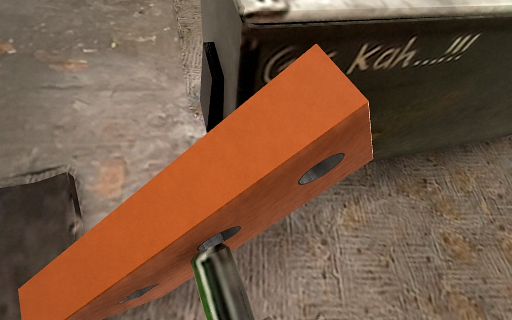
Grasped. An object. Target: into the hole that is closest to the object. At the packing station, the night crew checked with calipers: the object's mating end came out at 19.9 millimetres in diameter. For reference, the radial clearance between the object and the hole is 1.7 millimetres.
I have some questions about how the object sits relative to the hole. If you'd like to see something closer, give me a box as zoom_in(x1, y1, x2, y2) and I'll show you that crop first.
zoom_in(130, 170, 280, 320)
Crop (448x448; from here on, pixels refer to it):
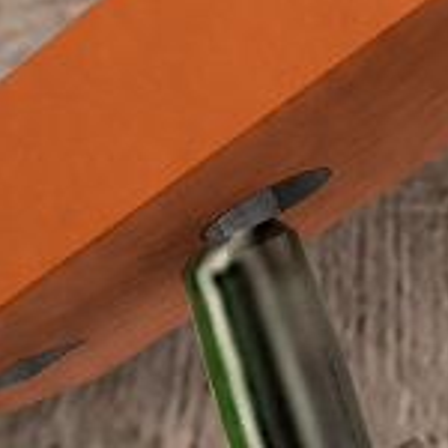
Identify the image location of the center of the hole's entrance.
[267, 205]
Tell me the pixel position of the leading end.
[233, 233]
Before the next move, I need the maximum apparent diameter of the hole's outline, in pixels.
137
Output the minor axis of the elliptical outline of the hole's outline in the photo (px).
27
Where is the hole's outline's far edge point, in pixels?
[271, 217]
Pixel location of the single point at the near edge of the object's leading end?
[231, 234]
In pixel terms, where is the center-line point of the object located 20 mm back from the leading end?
[275, 358]
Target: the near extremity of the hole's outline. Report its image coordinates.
[263, 190]
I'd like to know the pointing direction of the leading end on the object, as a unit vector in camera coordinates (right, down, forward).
[-0.37, -0.90, 0.24]
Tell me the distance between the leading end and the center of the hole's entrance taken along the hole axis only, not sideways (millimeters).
3.5
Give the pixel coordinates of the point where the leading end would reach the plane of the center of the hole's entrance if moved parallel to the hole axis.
[225, 214]
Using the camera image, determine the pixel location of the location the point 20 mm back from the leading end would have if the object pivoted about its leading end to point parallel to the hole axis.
[285, 354]
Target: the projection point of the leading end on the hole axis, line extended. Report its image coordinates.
[276, 222]
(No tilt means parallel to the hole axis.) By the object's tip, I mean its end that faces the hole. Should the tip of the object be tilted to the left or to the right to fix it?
The tip should be tilted to the left.
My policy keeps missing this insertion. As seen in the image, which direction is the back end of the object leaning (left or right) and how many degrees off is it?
Left, 5 degrees
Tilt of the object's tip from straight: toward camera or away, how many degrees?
Toward, 11°
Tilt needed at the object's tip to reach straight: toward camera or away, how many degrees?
Away, 11°
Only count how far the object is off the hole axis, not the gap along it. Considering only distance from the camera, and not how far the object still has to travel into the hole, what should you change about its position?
Move it farther from the camera
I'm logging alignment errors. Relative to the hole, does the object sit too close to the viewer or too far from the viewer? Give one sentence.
It sits too close to the viewer.
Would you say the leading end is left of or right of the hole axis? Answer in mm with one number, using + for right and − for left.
-7.0
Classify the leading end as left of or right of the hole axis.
left
